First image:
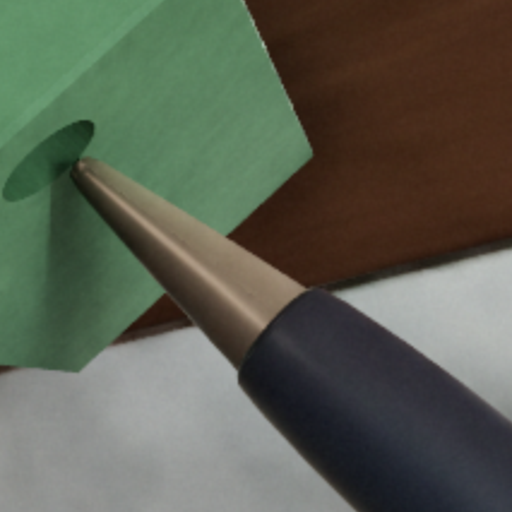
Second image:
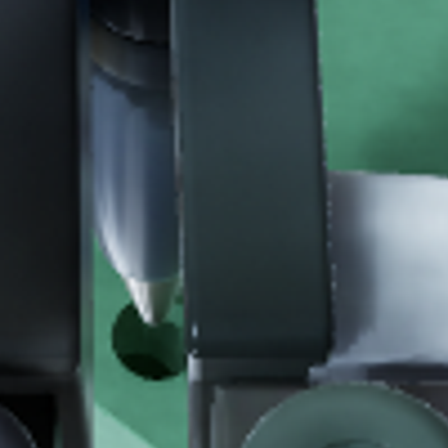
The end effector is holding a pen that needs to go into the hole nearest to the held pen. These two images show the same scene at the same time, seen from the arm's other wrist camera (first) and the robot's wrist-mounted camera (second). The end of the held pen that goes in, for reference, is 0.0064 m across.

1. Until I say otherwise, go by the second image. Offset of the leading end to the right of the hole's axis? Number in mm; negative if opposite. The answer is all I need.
-0.6
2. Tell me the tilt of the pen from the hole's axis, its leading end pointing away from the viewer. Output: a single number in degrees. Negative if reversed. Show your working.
Leading end at [155, 316]
50 mm back along its center line: [155, 41]
If it were straight, that would be at [234, 71]
The difference has a component of 6.4 px away from the viewer
At about 14.23 px/mm, that's 6.4 / 14.23 = 0.4 mm
Its tail end leans asin(0.4 / 50) = 0° that way
=> 0
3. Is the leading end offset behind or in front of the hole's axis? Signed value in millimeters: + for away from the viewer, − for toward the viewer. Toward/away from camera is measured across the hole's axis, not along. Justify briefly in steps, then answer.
The second image: leading end at [155, 316], hole at [155, 338]
The first image: leading end at [76, 163], hole at [49, 161]
Let g be the gap along the axis, d the offset away from the second image's camera, and s the offset to the right in the second image
s ≈ -0.6 mm
In the second image it looks 1.7 mm out along the axis: 0.32 g + 0.95 d = 1.7
In the first image it looks 1.2 mm out along the axis: 0.95 g + 0.29 d + 0.13 s = 1.2
Solving: g = 0.9 mm, d = 1.5 mm
=> 1.5
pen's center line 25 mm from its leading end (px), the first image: [375, 425]
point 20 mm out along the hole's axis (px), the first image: [266, 396]
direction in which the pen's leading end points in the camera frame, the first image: [-0.76, -0.64, 0.13]
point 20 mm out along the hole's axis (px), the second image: [182, 257]
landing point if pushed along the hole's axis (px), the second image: [154, 319]
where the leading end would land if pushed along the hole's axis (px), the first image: [66, 153]
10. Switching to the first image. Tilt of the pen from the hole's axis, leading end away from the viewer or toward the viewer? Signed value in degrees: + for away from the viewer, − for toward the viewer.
2
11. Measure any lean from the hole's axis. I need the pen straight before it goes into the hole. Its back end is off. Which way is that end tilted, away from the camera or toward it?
Toward the camera.
